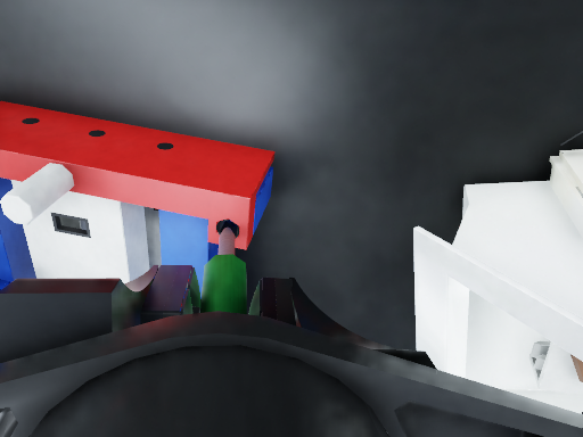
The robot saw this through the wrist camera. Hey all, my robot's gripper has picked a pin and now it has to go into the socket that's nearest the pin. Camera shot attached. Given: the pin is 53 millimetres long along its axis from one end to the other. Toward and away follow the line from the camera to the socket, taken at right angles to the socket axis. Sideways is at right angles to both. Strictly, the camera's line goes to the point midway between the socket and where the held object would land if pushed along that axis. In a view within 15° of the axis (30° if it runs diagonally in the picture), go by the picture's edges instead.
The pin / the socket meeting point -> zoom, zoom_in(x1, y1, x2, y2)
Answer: zoom_in(160, 170, 280, 290)
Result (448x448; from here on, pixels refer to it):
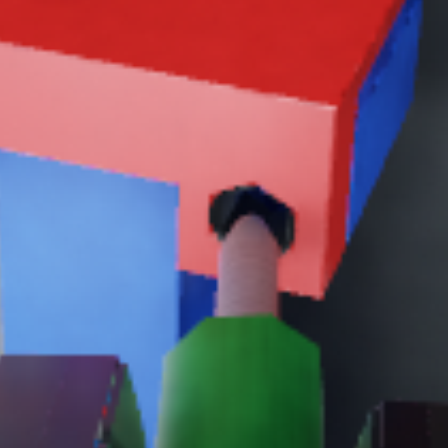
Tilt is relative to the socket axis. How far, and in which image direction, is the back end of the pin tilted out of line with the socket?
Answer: 14° to the right
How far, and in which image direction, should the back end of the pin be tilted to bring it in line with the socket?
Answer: 14° to the left
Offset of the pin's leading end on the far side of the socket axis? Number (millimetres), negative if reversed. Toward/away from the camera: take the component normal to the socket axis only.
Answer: -0.2
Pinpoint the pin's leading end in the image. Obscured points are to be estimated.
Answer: x=251, y=224
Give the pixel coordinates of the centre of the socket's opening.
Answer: x=251, y=224
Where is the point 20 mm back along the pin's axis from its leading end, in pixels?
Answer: x=245, y=343
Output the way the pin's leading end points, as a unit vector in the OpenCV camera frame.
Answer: [-0.09, -0.54, 0.83]
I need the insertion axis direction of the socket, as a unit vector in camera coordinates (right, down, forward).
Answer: [0.18, -0.52, 0.83]
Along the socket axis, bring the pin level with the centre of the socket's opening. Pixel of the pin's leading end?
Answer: x=252, y=223
